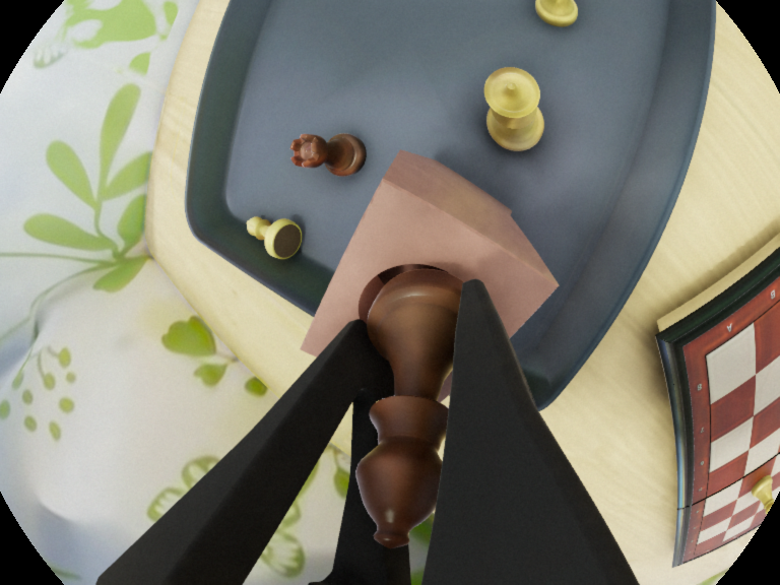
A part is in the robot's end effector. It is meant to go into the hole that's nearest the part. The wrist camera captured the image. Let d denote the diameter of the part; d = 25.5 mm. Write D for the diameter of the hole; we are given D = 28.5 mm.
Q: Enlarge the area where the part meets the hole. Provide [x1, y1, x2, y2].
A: [260, 125, 720, 585]
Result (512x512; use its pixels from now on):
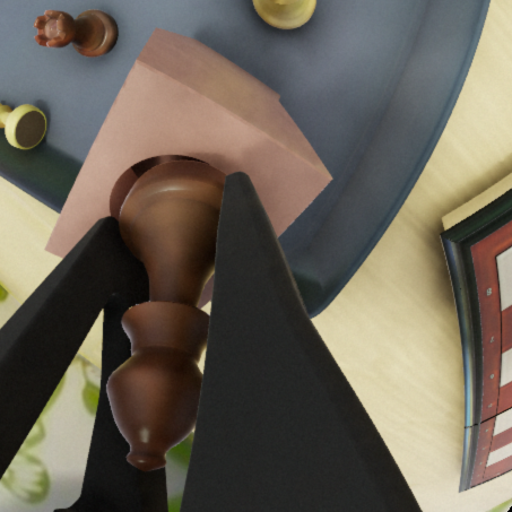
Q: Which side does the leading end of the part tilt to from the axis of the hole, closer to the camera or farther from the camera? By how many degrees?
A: 1° closer
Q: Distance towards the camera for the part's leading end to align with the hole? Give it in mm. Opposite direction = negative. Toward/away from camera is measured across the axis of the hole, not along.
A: -3
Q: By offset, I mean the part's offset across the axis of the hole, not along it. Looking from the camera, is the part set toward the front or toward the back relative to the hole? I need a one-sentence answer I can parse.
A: It is set toward the front.
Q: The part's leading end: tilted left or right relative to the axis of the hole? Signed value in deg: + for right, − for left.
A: +4
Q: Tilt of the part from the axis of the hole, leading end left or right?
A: Right
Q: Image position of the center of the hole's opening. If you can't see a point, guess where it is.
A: (172, 211)
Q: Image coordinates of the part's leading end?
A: (186, 208)
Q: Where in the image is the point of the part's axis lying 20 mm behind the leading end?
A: (176, 284)
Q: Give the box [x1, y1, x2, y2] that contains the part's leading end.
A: [129, 157, 245, 249]
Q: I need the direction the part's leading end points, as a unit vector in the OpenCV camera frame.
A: [0.18, -0.57, 0.80]
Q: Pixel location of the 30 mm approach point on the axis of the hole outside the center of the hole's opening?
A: (165, 328)
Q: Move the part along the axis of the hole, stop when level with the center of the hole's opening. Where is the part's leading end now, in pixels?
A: (186, 199)
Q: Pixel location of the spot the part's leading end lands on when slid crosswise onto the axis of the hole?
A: (172, 220)
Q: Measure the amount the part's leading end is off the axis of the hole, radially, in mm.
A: 4
